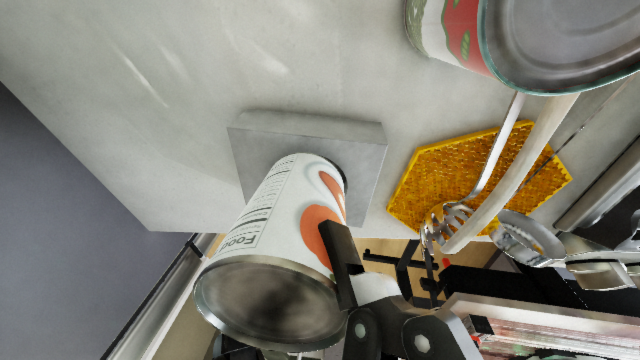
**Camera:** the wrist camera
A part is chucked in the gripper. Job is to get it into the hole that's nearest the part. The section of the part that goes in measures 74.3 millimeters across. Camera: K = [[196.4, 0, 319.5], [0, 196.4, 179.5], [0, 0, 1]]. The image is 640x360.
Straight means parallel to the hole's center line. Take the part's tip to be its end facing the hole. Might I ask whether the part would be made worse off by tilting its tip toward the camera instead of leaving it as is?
No
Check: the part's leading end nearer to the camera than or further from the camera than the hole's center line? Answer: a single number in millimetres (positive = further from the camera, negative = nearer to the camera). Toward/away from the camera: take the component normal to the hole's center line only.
-9.3
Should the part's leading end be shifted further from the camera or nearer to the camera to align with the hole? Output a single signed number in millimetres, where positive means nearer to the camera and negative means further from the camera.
-9.3
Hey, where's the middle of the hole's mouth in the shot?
(310,186)
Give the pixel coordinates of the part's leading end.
(305,188)
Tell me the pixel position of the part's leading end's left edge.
(267,178)
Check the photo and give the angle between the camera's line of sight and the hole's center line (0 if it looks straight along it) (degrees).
41
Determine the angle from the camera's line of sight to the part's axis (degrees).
32
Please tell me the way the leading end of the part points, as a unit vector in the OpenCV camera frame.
[0.08, -0.48, 0.87]
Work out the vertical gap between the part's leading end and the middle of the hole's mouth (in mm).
15.0
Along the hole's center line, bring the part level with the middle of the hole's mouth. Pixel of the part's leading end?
(307,178)
